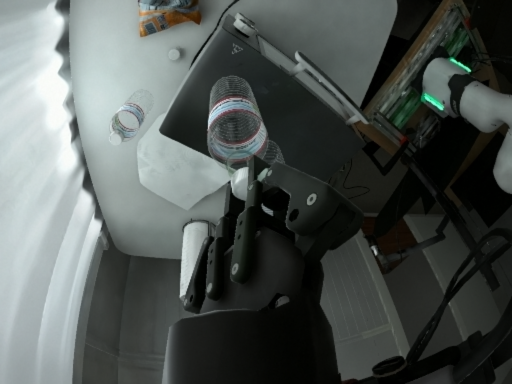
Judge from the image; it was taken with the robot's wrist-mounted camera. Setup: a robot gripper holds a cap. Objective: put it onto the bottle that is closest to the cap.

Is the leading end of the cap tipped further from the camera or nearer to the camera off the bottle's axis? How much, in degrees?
Nearer, 1 deg

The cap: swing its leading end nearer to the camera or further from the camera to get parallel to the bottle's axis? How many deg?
Further, 1 deg

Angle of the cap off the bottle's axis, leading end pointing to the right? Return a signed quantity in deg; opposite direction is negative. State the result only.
-1

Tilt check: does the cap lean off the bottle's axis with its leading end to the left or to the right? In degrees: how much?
Left, 1 deg

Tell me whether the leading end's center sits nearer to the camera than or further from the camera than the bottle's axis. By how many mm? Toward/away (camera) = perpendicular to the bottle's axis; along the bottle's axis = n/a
Nearer, 1.9 mm

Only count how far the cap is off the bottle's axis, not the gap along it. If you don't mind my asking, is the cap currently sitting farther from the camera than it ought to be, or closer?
closer
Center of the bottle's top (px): (240, 163)
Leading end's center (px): (247, 180)
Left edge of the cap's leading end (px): (230, 182)
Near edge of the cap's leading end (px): (245, 167)
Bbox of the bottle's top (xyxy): [225, 150, 256, 175]
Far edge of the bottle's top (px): (242, 175)
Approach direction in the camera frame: [-0.13, -0.69, 0.71]
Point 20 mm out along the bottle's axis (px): (242, 178)
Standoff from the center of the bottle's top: 25.2 mm
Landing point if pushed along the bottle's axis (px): (244, 161)
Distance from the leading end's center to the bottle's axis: 4.0 mm
